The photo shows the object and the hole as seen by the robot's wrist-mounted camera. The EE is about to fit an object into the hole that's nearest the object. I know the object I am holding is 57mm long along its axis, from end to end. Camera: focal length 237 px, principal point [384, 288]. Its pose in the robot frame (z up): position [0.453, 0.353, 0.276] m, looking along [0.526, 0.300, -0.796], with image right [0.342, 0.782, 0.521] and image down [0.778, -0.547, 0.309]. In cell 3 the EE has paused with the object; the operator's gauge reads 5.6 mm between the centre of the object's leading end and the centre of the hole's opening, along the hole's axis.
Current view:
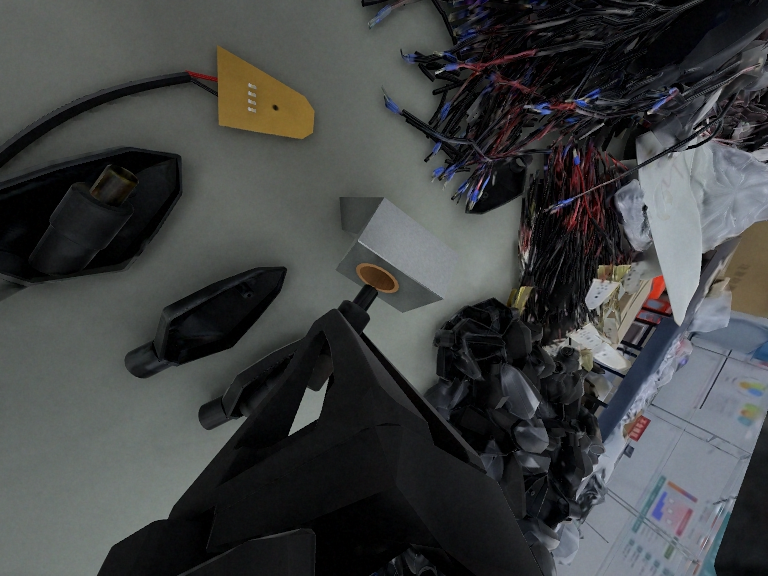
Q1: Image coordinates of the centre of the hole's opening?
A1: [377, 279]
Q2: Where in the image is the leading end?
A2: [371, 288]
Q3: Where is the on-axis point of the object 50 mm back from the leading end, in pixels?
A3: [314, 370]
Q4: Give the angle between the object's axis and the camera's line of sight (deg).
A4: 72°
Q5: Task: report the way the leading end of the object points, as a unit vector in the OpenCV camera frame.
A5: [0.53, -0.78, 0.35]
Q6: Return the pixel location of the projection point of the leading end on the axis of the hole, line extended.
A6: [372, 287]
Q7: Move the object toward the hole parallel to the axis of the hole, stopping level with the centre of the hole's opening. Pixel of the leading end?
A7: [375, 280]
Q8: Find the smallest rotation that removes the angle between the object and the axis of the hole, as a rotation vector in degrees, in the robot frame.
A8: [-9, -2, 2]
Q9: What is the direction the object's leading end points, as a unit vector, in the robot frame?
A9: [-0.24, 0.94, -0.24]
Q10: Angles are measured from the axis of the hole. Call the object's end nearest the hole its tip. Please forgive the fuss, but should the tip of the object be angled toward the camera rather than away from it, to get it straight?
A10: No
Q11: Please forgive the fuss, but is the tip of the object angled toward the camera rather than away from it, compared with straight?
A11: Yes
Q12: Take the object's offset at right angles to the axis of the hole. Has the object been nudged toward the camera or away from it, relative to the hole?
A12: Away from it
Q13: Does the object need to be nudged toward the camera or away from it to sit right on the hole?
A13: Toward it
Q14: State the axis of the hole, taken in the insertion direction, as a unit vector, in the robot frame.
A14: [-0.26, 0.88, -0.39]
